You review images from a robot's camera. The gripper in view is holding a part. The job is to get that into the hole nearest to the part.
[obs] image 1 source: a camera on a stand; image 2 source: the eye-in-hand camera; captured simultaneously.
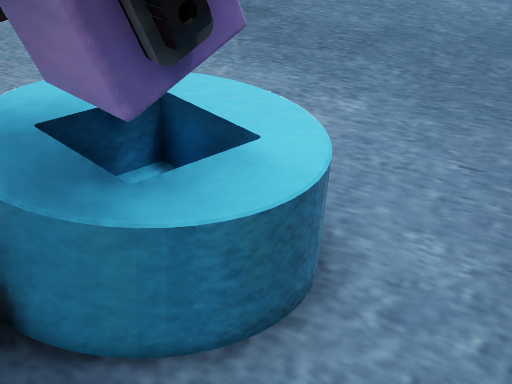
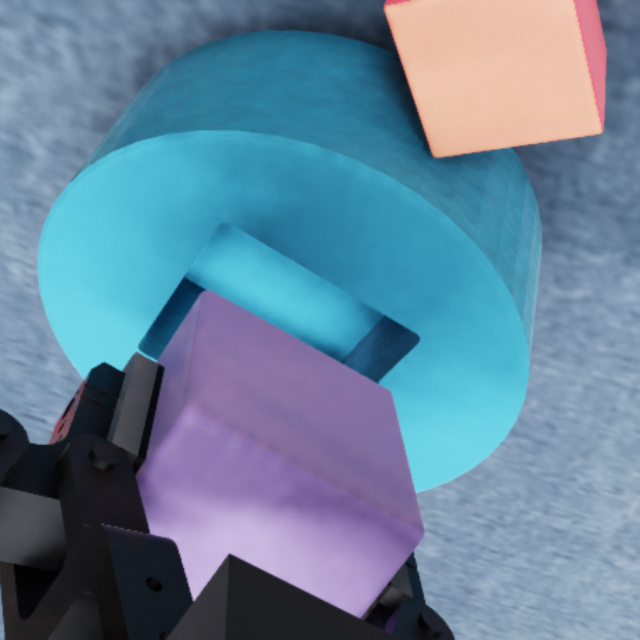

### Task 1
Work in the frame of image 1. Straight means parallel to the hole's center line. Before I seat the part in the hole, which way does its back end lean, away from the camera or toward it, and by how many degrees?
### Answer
Toward the camera, by 13 degrees.

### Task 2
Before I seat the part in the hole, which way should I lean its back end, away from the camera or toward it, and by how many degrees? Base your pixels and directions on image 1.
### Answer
Away from the camera, by 13 degrees.

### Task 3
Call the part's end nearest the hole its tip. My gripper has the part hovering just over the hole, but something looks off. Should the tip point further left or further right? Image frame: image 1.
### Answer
Further left.

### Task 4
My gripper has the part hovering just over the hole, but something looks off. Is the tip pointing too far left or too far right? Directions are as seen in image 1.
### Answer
Too far right.

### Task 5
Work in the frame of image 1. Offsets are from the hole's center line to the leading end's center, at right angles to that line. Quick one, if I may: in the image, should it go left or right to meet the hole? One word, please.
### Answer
right

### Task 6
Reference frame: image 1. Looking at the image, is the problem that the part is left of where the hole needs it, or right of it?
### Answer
It's left of it.

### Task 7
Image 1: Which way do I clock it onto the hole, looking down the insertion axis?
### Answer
Counterclockwise

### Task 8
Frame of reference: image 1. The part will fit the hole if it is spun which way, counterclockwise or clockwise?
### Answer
counterclockwise
